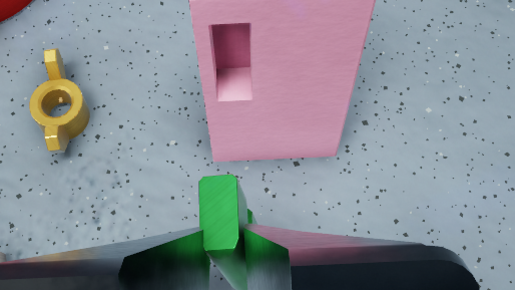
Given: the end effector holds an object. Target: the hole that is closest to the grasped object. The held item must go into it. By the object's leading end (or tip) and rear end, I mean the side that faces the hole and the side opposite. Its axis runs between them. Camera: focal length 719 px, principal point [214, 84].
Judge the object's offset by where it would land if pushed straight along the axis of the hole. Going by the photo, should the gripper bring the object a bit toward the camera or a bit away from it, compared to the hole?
A bit toward the camera, 1 mm.

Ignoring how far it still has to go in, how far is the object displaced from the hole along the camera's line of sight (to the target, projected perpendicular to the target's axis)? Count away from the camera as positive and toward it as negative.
+1 mm

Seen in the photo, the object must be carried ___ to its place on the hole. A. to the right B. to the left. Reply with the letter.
A

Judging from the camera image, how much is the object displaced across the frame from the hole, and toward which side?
2 mm toward the left

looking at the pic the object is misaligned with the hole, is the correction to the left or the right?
to the right
